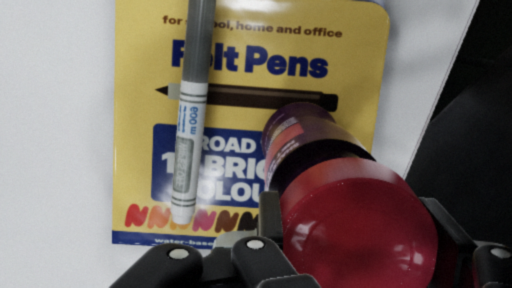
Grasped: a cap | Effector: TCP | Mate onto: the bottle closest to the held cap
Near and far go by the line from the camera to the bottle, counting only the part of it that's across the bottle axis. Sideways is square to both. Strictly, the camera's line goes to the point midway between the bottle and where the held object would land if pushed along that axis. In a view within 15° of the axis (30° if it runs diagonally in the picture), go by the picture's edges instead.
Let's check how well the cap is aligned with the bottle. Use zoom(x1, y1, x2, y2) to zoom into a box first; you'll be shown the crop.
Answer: zoom(210, 48, 450, 288)
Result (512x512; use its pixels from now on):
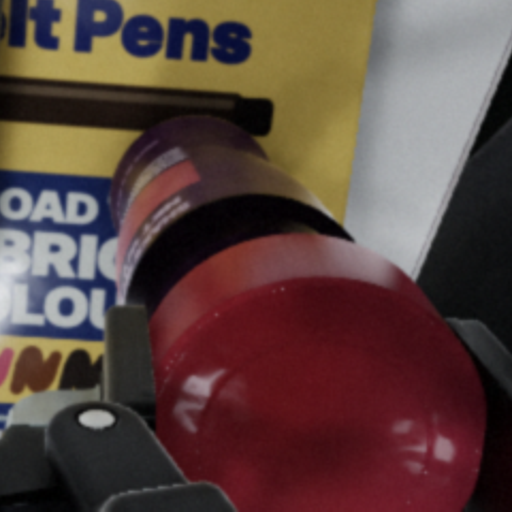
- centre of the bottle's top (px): (261, 339)
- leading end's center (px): (290, 380)
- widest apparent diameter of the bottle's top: 228 px
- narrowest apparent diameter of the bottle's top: 208 px
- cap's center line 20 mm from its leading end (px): (313, 443)
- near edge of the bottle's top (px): (213, 241)
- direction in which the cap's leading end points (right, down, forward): [0.03, -0.27, 0.96]
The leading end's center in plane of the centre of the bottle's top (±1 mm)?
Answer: no
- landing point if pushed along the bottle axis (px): (261, 322)
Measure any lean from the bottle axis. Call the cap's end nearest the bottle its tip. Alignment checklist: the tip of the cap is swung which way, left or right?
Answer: right
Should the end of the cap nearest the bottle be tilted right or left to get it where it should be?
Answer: left
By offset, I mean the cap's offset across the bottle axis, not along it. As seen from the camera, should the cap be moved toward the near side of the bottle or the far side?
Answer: far
